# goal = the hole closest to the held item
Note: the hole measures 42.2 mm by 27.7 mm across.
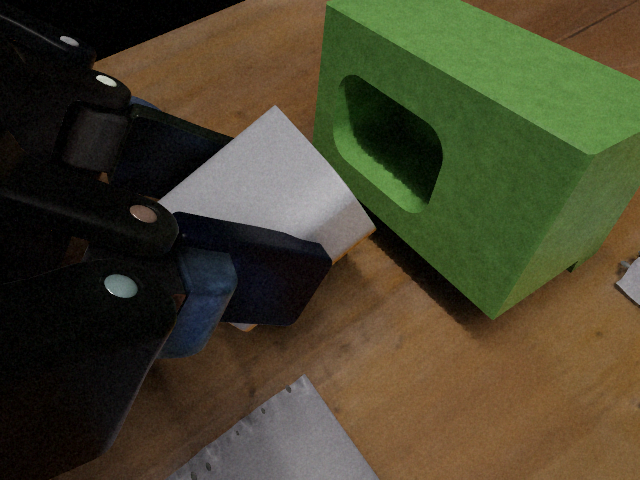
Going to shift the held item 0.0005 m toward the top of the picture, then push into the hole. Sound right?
Not yet. Swing the held item's rear end 20° toward the top of the picture and 29° toward the viewer, pivoting on its leading end. Turn it 6° clockwise, as seen from its rear end. Then make that move, and push it straight in.
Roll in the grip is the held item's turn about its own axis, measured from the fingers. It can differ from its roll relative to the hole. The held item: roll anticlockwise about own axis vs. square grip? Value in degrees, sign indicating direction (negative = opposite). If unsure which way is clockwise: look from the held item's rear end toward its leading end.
-2
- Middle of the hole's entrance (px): [380, 143]
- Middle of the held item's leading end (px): [324, 165]
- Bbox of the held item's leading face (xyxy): [267, 95, 384, 239]
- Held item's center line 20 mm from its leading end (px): [264, 213]
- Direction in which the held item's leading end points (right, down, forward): [0.78, -0.62, -0.05]
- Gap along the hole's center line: 0.0198 m
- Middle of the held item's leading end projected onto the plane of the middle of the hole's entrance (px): [381, 145]
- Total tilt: 34°
